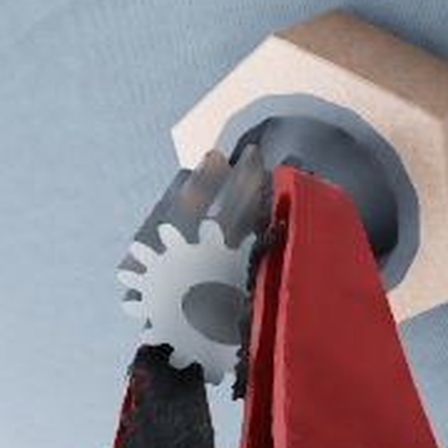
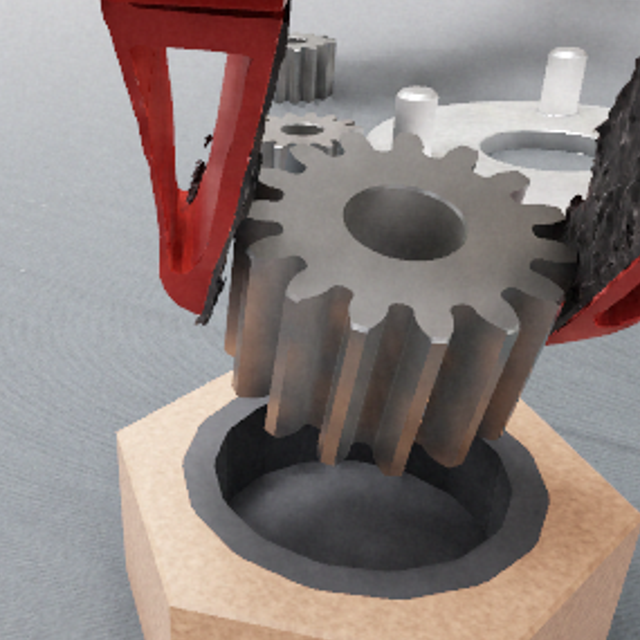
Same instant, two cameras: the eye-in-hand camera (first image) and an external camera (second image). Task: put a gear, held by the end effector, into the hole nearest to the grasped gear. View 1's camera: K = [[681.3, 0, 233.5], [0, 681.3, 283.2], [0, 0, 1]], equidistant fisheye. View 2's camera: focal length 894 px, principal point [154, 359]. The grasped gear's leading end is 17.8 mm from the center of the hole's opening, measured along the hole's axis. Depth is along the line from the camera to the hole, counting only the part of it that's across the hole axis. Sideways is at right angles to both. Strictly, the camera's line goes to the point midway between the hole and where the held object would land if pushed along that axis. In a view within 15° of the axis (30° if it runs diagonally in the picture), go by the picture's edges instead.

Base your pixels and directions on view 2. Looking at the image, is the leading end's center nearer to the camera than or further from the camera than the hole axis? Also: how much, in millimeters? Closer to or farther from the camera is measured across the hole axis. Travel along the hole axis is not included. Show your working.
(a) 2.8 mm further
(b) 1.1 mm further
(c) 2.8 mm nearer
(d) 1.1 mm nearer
View 2: leading end at [368, 360], hole at [359, 468]
View 1: leading end at [259, 233], hole at [307, 207]
Let g be the gap along the axis, d the offset away from view 2's camera, and s the offset to the right in view 2
s ≈ -0.2 mm
In view 2 it looks 15.9 mm out along the axis: 0.8 g + 0.6 d = 15.9
In view 1 it looks -2.8 mm across the axis (down is positive): -1.0 d + 0.07 s = -2.8
Solving: g = 17.8 mm, d = 2.8 mm
=> a

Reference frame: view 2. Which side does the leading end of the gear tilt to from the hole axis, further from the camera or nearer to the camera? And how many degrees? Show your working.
If it were straight, the gear would be seen about 60° from end-on
It's seen about 45° from end-on
Its back end leans 60 - 45 = 15° nearer to the camera, so its leading end points further from the camera
=> 15 degrees further

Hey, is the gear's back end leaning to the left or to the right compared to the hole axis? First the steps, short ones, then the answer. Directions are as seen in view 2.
Leading end at [368, 360]
20 mm back along its center line: [396, 255]
If it were straight, that would be at [380, 234]
The difference has a component of 17.2 px to the right
At about 7.73 px/mm, that's 17.2 / 7.73 = 2.2 mm
Its back end leans asin(2.2 / 20) = 6° that way, so its leading end points to the left
=> Right
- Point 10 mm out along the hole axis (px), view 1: [286, 226]
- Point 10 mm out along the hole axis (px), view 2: [364, 414]
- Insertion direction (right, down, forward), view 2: [0.04, 0.86, 0.51]
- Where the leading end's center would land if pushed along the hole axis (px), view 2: [358, 457]
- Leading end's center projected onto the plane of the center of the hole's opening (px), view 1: [299, 198]
